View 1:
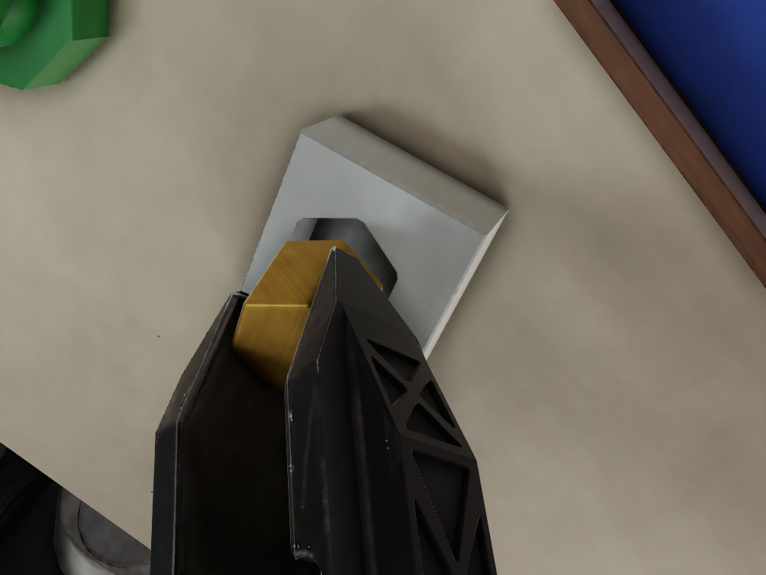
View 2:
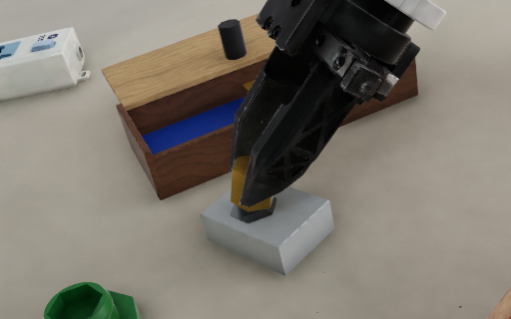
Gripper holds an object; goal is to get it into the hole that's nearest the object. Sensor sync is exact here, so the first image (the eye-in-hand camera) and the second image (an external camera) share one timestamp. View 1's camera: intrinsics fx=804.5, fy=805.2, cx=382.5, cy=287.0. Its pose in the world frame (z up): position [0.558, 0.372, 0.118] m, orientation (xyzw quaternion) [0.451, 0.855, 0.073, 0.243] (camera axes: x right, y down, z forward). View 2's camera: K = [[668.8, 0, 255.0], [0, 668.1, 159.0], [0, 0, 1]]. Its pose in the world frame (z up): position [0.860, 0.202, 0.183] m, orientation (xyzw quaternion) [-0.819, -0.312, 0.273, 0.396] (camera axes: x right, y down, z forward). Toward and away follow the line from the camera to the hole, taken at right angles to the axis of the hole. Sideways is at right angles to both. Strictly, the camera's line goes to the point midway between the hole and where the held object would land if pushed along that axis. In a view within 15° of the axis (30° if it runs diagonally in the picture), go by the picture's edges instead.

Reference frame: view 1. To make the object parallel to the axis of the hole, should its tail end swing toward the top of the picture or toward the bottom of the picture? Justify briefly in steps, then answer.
Leading end at x=326, y=283
20 mm back along its center line: x=289, y=351
If it were straight, that would be at x=277, y=324
The difference has a component of 28.6 px toward the bottom of the picture
At about 6.0 px/mm, that's 28.6 / 6.0 = 4.8 mm
Its tail end leans asin(4.8 / 20) = 14° that way, so its leading end points toward the top of the picture
So: up

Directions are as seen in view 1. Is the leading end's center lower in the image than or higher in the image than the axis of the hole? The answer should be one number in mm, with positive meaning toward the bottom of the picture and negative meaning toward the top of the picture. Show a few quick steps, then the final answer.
Leading end at x=326, y=283, hole at x=336, y=273
Gap along the axis ≈ 4.8 mm
Pushed straight in, it lands at x=337, y=275
Its miss has a component of 1.6 px toward the bottom of the picture
Scale that way ≈ 5.2 px/mm
Offset = 1.6 / 5.2 = 0.3 mm
So: +0.3

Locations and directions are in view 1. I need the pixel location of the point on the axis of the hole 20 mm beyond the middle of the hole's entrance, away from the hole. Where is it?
x=289, y=312

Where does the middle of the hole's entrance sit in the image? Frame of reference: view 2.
x=253, y=207

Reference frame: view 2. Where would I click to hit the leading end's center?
x=252, y=199

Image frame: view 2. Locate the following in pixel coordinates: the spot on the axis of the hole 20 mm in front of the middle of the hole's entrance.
x=245, y=174

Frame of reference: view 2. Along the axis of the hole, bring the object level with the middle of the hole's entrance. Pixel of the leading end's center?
x=254, y=206
